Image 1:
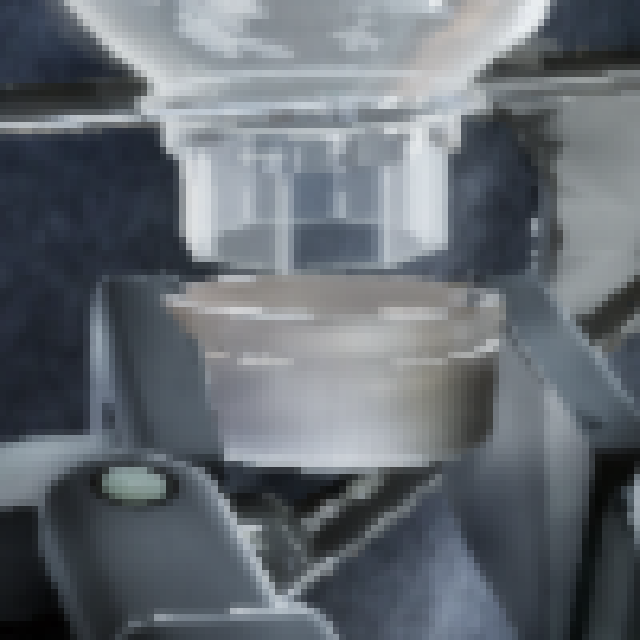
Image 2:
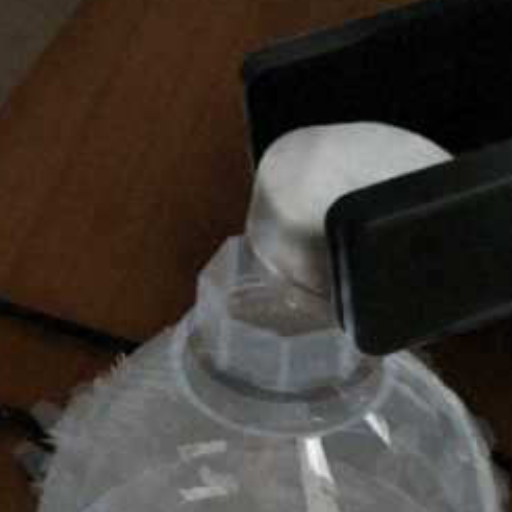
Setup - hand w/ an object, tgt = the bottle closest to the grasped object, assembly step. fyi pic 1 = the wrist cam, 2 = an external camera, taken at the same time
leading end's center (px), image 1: (332, 295)
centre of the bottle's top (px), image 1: (313, 242)
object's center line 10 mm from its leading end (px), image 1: (329, 413)
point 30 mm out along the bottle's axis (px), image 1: (313, 566)
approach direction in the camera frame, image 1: [-0.04, -0.99, -0.13]
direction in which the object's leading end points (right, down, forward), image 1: [0.00, -1.00, -0.03]
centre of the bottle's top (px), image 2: (289, 284)
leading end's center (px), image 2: (354, 255)
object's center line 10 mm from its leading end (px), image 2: (367, 191)
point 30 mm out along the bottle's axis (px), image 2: (304, 94)
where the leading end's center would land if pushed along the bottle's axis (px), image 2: (353, 271)
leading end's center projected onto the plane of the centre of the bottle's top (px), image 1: (331, 264)
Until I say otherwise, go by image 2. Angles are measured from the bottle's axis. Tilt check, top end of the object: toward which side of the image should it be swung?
Left
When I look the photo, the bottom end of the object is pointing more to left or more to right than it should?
left
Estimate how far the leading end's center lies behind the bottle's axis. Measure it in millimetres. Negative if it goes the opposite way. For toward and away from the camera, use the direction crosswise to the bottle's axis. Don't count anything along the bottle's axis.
4
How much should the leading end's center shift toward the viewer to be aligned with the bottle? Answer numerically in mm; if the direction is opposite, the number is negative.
4
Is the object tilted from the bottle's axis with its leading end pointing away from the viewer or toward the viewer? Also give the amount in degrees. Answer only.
toward, 4.5°
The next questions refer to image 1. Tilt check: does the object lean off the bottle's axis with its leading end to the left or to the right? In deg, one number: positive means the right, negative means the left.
1.3
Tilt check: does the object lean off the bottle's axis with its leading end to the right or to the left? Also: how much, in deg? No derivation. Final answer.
right, 1.3°
